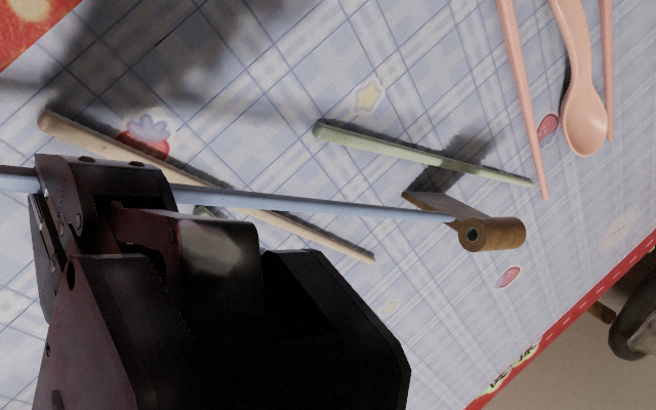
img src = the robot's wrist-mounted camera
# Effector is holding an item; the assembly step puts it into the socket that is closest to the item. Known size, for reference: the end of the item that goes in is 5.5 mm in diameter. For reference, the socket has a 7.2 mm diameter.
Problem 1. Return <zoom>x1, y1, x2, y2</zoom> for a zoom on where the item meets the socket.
<zoom>410, 170, 520, 280</zoom>
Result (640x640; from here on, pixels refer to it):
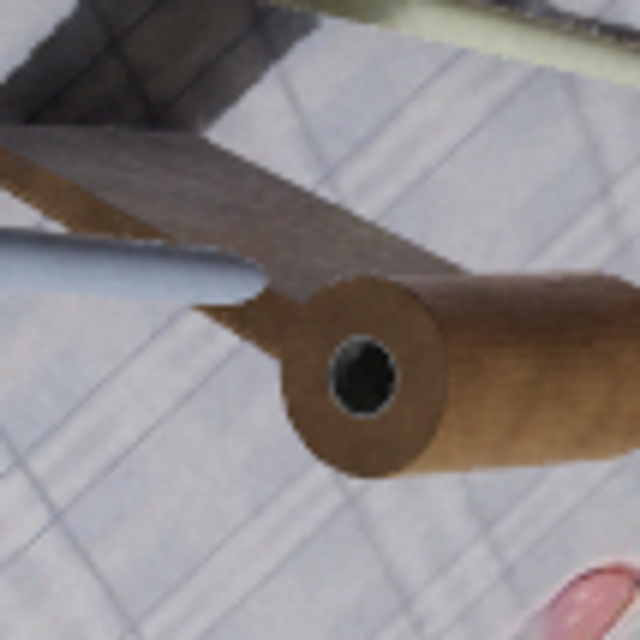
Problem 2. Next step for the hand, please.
Tilt the item's tail end 4° toward the bottom of the picture and 4° to the near side, pivoting on its leading end. Shift the item 9.4 mm toward the bottom of the picture and 2.7 mm to the far side. Then guide it straight in.
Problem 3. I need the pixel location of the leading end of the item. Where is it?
(262, 280)
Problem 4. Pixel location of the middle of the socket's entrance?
(362, 377)
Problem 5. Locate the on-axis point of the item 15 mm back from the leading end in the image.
(150, 270)
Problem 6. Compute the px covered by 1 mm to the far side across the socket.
8.7
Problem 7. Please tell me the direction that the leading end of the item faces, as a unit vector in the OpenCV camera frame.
[0.81, 0.07, 0.59]
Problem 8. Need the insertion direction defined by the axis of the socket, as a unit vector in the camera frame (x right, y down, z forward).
[0.77, 0.01, 0.64]
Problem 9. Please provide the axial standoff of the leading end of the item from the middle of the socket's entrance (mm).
18.5
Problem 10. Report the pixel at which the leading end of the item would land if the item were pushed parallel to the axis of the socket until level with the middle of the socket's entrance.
(381, 278)
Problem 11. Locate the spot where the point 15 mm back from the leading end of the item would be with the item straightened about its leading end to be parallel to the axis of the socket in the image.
(158, 282)
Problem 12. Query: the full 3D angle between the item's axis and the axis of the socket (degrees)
6
